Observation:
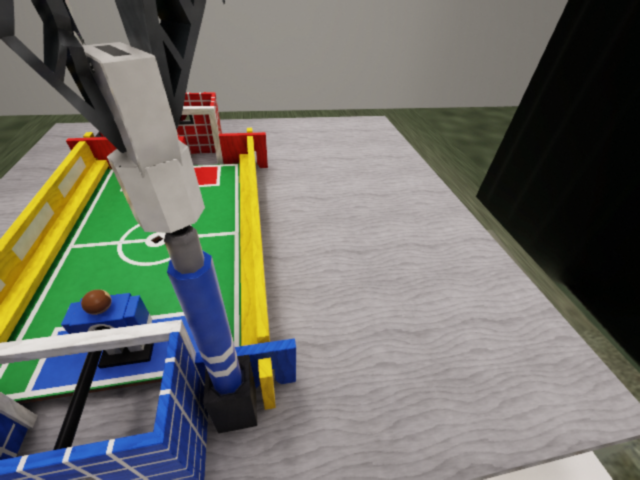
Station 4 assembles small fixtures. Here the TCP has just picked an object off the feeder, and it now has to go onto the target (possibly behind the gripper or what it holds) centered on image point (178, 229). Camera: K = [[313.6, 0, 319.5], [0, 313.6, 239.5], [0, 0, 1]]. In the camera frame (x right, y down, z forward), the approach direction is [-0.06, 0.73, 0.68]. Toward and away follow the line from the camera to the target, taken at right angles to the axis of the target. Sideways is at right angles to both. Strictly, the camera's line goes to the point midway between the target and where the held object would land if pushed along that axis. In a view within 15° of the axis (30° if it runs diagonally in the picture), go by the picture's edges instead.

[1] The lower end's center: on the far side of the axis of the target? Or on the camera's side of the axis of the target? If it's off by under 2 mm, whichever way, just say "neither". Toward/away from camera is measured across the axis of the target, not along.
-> far side
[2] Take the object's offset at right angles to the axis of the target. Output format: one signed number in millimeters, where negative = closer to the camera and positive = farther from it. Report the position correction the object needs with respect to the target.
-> -4.0
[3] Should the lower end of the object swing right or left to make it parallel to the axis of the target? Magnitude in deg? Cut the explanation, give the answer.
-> left, 1 deg
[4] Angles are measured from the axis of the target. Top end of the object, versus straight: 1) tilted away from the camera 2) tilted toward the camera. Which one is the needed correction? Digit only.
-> 2
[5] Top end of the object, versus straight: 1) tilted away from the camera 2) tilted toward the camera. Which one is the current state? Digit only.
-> 1
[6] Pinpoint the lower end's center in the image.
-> (171, 214)
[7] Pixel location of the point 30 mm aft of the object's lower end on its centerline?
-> (128, 95)
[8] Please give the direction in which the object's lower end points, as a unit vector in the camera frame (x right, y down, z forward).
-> [0.00, 0.77, 0.64]
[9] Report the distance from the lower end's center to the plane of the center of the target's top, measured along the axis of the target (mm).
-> 2.4 mm
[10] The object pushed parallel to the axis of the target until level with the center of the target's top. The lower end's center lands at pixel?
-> (173, 221)
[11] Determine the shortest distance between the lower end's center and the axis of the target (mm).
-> 4.0 mm
